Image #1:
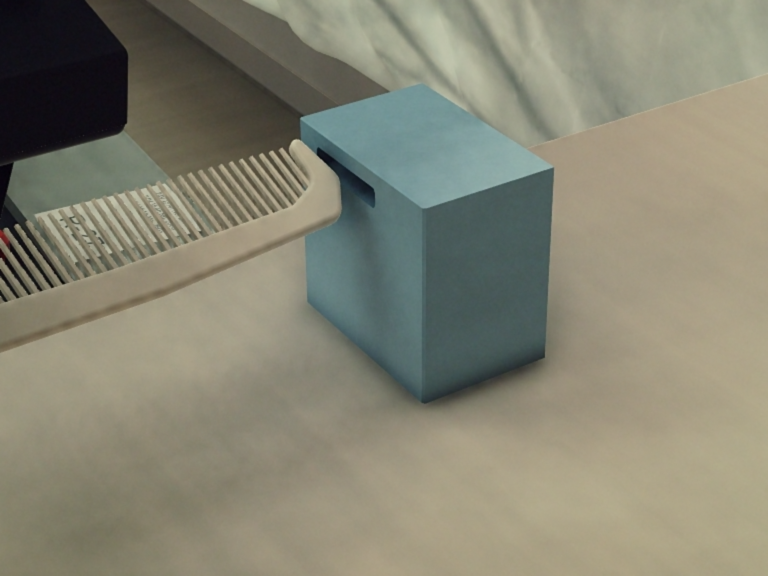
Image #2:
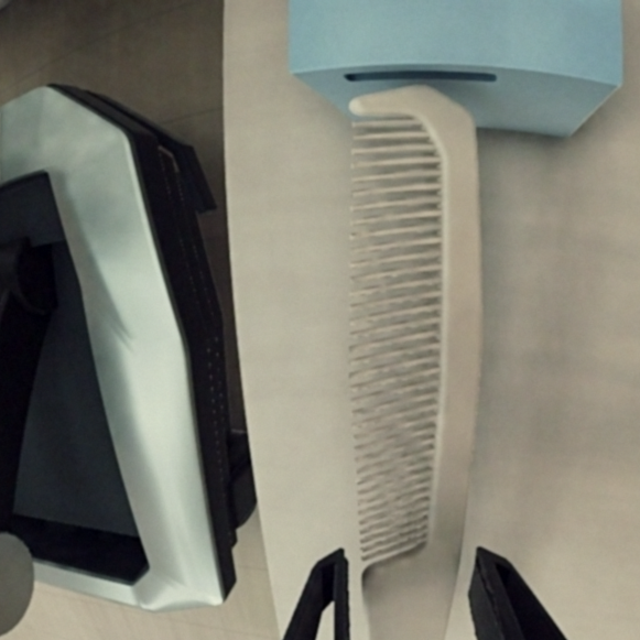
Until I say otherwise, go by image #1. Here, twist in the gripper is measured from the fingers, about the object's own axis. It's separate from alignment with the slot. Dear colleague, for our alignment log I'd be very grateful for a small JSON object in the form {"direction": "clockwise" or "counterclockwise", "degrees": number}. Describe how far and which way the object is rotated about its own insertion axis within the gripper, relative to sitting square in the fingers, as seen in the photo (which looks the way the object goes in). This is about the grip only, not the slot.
{"direction": "clockwise", "degrees": 19.8}

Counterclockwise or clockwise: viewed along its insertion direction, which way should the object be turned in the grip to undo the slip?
It should be turned counterclockwise in the grip.

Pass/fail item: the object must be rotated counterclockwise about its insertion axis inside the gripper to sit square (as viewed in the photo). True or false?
True

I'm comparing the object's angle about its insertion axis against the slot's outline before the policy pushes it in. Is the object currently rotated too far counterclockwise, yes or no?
No.

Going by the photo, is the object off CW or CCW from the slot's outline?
It's off 31.8° CW.
